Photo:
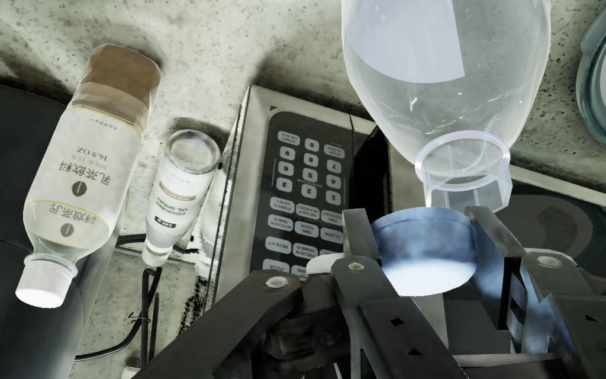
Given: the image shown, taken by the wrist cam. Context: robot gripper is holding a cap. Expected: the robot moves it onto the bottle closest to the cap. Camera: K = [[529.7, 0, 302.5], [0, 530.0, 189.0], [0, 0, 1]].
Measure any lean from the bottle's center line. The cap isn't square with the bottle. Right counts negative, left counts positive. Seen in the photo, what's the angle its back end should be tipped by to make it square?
3°
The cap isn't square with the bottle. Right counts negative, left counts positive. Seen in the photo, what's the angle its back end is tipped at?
-3°
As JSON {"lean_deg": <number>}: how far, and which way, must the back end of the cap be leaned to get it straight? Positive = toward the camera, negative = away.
{"lean_deg": 6}
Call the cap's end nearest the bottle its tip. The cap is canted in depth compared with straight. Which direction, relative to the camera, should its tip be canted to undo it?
Away from the camera
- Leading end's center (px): [416, 231]
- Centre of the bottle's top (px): [468, 198]
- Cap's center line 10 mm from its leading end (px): [420, 261]
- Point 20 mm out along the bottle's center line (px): [476, 254]
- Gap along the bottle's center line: 10.8 mm
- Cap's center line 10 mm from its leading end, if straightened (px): [418, 260]
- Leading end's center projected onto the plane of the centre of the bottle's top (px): [413, 203]
